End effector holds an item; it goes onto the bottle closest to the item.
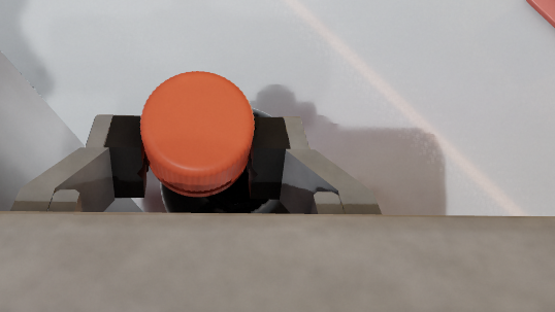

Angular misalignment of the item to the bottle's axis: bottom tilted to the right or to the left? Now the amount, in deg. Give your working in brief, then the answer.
Bottom at (197, 145)
20 mm back along its center line: (197, 121)
If it were straight, that would be at (195, 136)
The difference has a component of 1.6 px to the right
At about 3.93 px/mm, that's 1.6 / 3.93 = 0.4 mm
Its top leans asin(0.4 / 20) = 1° that way, so its bottom points to the left
Final answer: left, 1°
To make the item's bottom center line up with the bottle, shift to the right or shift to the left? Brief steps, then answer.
Bottom at (197, 145), bottle at (241, 168)
Gap along the axis ≈ 7.8 mm
Pushed straight on, it lands at (198, 148)
Its miss has a component of 42.8 px to the left
Scale that way ≈ 3.27 px/mm
Offset = 42.8 / 3.27 = 13.1 mm
Final answer: right
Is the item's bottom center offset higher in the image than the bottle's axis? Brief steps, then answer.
Bottom at (197, 145), bottle at (241, 168)
Gap along the axis ≈ 7.8 mm
Pushed straight on, it lands at (198, 148)
Its miss has a component of 19.8 px toward the top of the picture
Scale that way ≈ 3.28 px/mm
Offset = 19.8 / 3.28 = 6.0 mm
Final answer: yes
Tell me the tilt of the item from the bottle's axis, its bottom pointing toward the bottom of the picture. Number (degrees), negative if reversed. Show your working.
Bottom at (197, 145)
20 mm back along its center line: (197, 121)
If it were straight, that would be at (195, 136)
The difference has a component of 15.2 px toward the top of the picture
At about 3.89 px/mm, that's 15.2 / 3.89 = 3.9 mm
Its top leans asin(3.9 / 20) = 11° that way, so its bottom points toward the bottom of the picture
Final answer: 11
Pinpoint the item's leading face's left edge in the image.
(145, 145)
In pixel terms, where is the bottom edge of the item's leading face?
(197, 197)
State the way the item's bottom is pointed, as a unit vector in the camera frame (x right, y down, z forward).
[0.00, 0.41, 0.91]
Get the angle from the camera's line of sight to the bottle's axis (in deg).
5°
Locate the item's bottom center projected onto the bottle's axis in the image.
(243, 166)
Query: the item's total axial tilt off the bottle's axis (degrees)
11°
